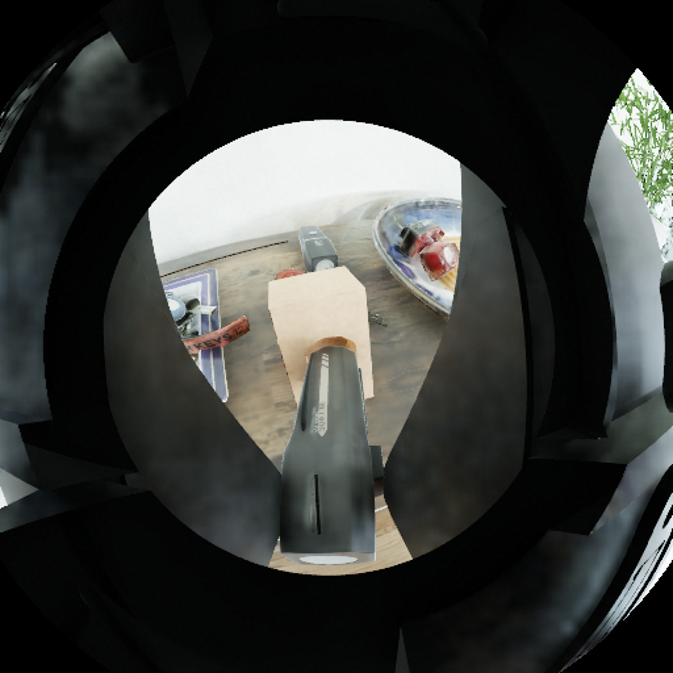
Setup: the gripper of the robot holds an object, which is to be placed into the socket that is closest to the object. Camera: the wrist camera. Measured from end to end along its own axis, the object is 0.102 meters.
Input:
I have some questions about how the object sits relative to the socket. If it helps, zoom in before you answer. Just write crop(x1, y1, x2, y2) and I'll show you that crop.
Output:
crop(180, 260, 520, 600)
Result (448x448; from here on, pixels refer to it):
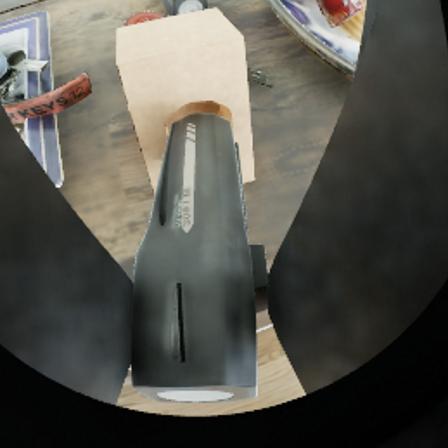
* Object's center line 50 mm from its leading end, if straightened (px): x=234, y=225
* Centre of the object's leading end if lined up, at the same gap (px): x=200, y=138
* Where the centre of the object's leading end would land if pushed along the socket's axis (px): x=199, y=130
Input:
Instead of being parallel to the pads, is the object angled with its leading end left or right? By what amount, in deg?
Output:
Right, 3.7 deg
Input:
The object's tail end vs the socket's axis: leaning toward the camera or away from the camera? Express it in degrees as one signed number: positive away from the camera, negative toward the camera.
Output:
+1.2
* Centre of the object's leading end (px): x=201, y=136
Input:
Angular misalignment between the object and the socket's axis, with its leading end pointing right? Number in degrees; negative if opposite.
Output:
+12.9
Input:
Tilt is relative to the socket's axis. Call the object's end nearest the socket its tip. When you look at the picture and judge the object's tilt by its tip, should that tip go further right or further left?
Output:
The tip should go further left.
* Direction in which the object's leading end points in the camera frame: [-0.01, -0.57, 0.82]
